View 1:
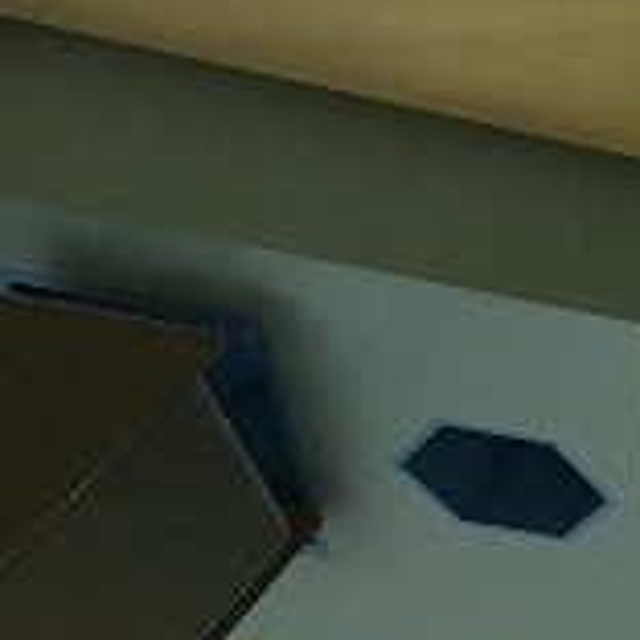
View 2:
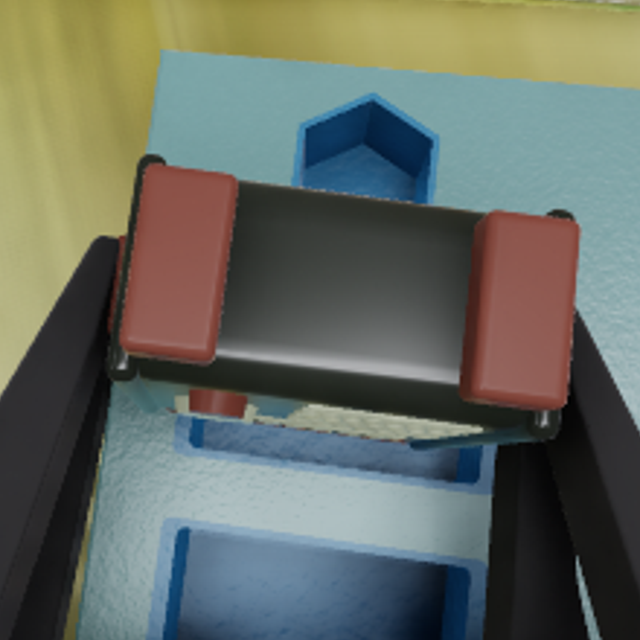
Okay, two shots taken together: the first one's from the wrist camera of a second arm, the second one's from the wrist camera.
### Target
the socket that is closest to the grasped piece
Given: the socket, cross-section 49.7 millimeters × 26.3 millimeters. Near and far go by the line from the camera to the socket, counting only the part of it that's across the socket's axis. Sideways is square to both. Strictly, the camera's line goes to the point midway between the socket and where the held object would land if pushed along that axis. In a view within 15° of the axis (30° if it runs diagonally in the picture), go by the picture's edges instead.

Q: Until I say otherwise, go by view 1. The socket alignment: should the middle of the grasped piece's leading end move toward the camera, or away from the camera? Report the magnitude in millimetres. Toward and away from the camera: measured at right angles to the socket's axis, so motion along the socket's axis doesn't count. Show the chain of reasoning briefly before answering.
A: Leading end at (178, 406), socket at (175, 425)
Gap along the axis ≈ 2.4 mm
Pushed straight in, it lands at (196, 390)
Its miss has a component of 44.6 px toward the camera
Scale that way ≈ 4.54 px/mm
Offset = 44.6 / 4.54 = 9.8 mm
So: 9.8 mm away
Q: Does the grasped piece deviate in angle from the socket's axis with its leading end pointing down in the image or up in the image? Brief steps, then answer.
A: Leading end at (178, 406)
10 mm back along its center line: (99, 483)
If it were straight, that would be at (96, 478)
The difference has a component of 6.5 px down in the image
At about 9.95 px/mm, that's 6.5 / 9.95 = 0.7 mm
Its tail end leans asin(0.7 / 10) = 4° that way, so its leading end points up in the image
So: Up
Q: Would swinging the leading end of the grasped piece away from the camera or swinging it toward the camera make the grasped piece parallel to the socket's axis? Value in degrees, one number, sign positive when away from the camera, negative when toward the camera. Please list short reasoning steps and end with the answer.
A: If it were straight, the grasped piece would be seen about 66° from end-on
It's seen about 71° from end-on
Its tail end leans 71 - 66 = 5° away from the camera, so its leading end points toward the camera
So: 5
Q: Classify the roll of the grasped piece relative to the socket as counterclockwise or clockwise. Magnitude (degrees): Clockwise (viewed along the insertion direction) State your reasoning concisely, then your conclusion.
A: Across its leading end, its midline runs from (65, 386) to (288, 425)
Matched to the socket, that would run from (65, 386) to (288, 424)
So it's rolled about 0°
So: 0 degrees
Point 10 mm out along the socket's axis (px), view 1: (95, 496)
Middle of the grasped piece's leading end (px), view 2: (290, 358)
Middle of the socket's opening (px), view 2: (339, 390)
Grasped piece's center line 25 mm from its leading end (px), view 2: (308, 337)
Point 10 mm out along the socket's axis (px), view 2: (342, 384)
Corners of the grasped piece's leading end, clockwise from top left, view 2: (162, 269), (436, 307), (422, 449), (141, 410)
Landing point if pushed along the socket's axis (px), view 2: (290, 360)
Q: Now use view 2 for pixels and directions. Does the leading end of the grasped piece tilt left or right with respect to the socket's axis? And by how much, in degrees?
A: 6 degrees left
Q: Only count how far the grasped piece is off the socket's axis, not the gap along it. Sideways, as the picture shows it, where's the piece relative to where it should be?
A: Too far left
